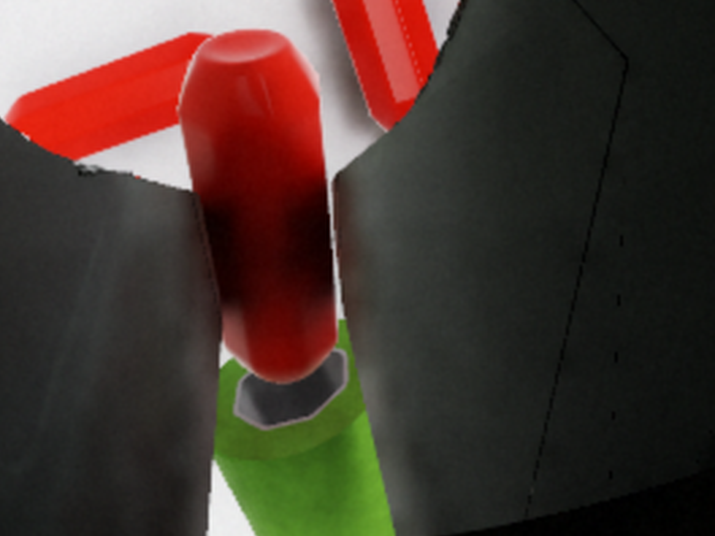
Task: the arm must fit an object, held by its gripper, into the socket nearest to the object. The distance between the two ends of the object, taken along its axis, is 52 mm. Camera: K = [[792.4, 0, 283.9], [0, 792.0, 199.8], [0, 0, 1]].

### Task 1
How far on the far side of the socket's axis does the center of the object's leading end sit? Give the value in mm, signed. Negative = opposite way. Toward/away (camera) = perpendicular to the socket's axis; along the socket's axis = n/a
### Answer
-4

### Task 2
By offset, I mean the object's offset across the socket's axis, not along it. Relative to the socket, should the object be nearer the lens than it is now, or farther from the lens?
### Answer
Farther

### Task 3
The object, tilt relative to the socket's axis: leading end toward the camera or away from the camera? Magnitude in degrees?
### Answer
away, 13°
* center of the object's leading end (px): (285, 357)
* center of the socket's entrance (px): (290, 382)
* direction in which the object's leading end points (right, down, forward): [0.10, 0.82, 0.57]
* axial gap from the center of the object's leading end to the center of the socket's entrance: 8 mm
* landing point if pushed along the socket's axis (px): (301, 393)
